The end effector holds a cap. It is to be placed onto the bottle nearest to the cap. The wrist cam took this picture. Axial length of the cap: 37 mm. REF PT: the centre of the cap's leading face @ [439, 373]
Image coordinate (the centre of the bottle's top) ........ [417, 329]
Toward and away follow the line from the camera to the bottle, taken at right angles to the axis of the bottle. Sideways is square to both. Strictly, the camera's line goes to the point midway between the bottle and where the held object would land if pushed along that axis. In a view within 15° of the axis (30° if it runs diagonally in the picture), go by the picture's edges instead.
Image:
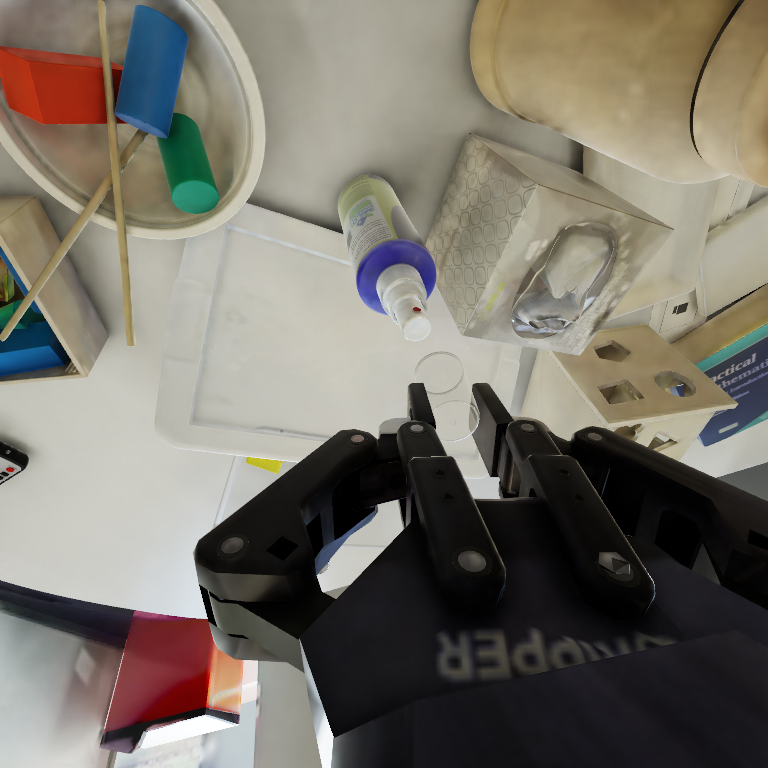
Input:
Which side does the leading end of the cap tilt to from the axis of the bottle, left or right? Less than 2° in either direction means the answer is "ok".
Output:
right

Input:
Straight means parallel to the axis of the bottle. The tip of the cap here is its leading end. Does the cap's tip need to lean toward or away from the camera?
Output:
It needs to lean toward the camera.

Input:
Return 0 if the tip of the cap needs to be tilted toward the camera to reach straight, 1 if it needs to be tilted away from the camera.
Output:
0

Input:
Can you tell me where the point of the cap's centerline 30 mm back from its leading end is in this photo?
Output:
[450, 411]

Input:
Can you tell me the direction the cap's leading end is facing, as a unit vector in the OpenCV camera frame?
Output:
[-0.03, -0.53, 0.85]

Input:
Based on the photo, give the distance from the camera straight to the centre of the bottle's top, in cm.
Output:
21.9 cm

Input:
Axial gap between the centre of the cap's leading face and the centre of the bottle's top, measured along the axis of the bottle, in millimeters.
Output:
37 mm

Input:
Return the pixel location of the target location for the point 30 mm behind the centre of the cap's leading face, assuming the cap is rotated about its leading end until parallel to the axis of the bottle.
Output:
[459, 421]

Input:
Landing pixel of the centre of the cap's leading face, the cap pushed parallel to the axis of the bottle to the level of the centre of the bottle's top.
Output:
[420, 328]

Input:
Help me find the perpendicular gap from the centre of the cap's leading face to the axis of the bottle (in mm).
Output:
2 mm
